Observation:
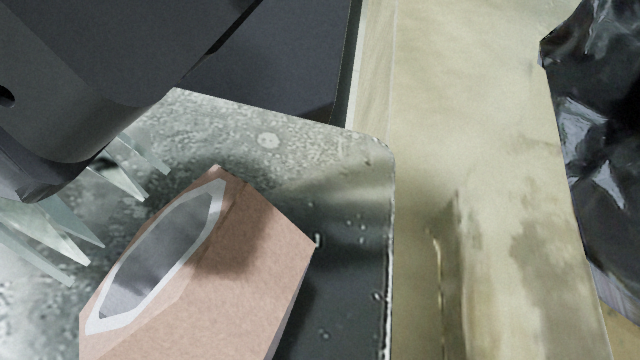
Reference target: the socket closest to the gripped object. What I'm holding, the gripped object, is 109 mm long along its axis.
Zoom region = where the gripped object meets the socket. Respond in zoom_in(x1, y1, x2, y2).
zoom_in(0, 80, 280, 360)
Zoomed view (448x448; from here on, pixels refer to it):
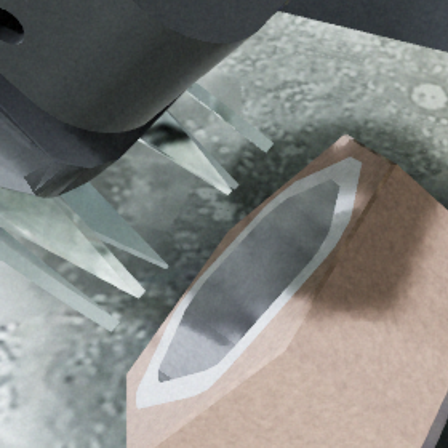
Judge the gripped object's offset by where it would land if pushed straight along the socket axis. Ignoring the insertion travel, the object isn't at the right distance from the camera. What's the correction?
Move it farther from the camera.
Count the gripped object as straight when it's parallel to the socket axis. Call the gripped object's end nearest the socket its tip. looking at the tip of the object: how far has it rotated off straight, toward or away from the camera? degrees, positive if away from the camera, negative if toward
-11°
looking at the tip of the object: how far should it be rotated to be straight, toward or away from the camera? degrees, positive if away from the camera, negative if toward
+11°
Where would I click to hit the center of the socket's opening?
[249, 277]
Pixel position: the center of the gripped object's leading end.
[196, 238]
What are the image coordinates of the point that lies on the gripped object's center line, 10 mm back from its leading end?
[143, 199]
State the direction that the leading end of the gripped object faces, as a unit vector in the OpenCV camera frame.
[0.75, 0.62, 0.23]
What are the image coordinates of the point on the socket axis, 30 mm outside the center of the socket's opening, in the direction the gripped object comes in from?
[100, 162]
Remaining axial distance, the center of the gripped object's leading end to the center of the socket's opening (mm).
11.9 mm
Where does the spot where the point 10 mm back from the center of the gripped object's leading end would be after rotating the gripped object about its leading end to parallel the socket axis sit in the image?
[145, 198]
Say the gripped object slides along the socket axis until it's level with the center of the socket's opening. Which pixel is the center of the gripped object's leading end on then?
[254, 282]
